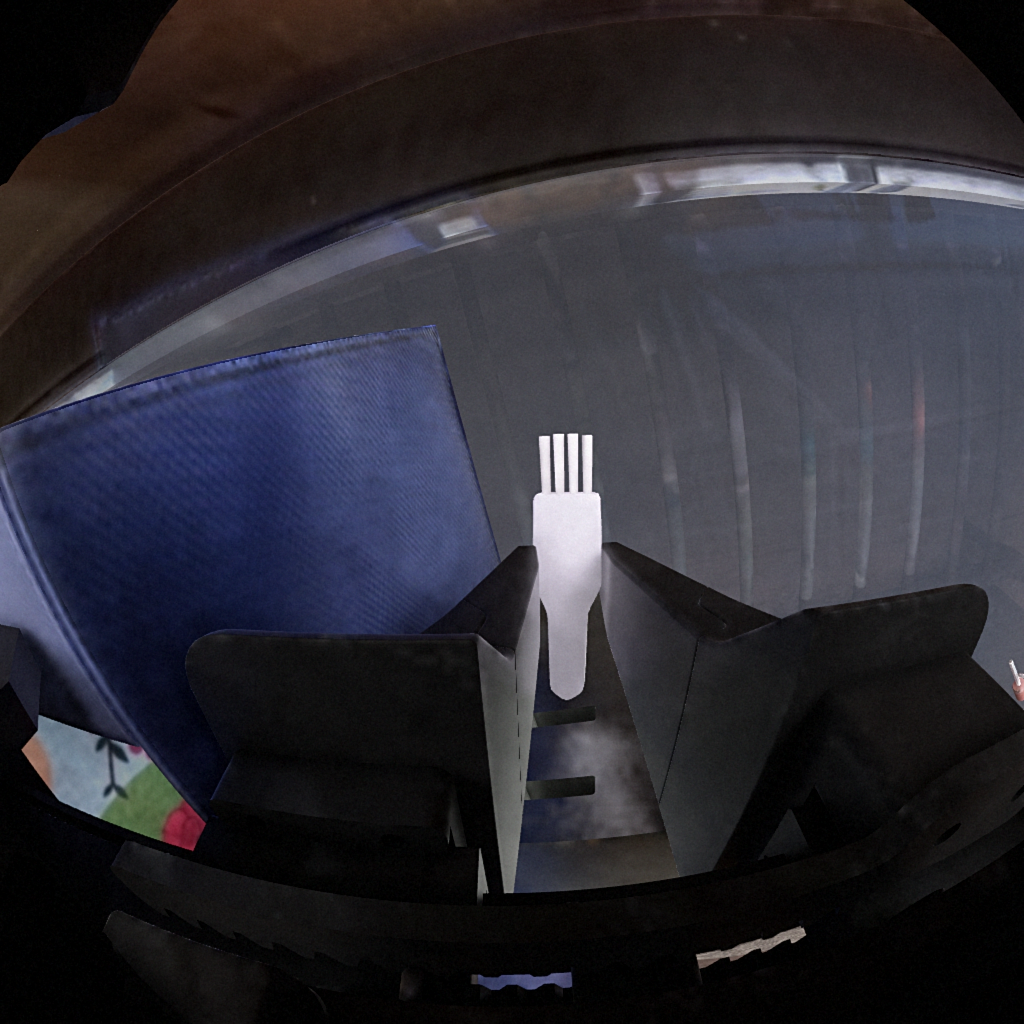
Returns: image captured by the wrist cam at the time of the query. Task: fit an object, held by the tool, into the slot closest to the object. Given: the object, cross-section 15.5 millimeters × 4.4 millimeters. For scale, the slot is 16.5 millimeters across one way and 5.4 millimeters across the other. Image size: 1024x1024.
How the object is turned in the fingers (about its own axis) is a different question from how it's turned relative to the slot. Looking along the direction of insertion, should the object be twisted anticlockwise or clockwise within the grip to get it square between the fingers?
anticlockwise
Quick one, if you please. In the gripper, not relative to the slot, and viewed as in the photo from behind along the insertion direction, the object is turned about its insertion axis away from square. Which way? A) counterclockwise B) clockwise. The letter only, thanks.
B
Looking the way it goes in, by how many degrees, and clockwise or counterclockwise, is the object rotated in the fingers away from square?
It's rotated 11.4° clockwise away from square.
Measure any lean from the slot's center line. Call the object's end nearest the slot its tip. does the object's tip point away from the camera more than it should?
no
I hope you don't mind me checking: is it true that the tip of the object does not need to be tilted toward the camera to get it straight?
Yes
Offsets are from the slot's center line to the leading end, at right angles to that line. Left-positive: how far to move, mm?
2.4 mm
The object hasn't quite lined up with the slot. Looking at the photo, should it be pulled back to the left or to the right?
It should be pulled back to the left.
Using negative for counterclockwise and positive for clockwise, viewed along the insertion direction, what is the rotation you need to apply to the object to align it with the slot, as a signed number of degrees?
-2.2°
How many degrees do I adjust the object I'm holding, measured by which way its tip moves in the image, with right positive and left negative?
13.9°
